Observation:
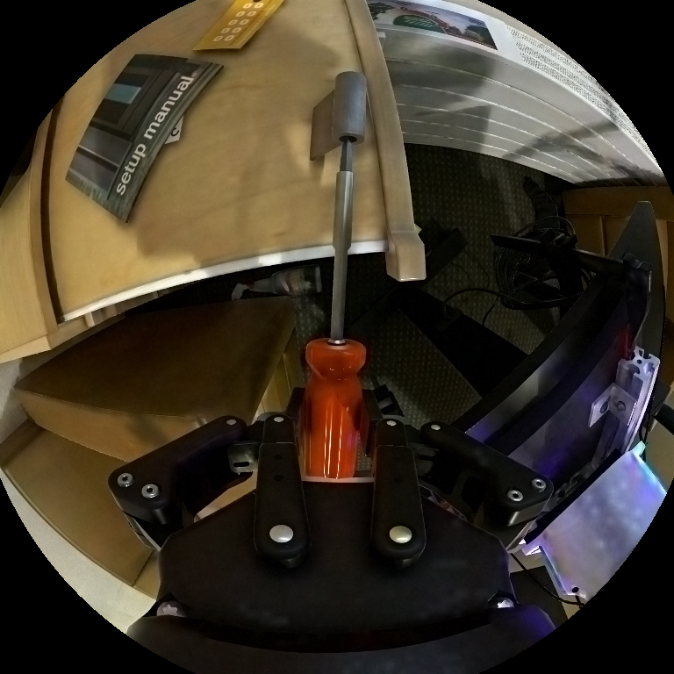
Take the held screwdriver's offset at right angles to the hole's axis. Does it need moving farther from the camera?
Yes.
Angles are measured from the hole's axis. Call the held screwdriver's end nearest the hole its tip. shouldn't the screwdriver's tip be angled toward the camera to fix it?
yes
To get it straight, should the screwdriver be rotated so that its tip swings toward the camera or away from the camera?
Toward the camera
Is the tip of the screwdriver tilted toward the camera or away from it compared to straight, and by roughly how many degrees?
Away from the camera, 8.3°
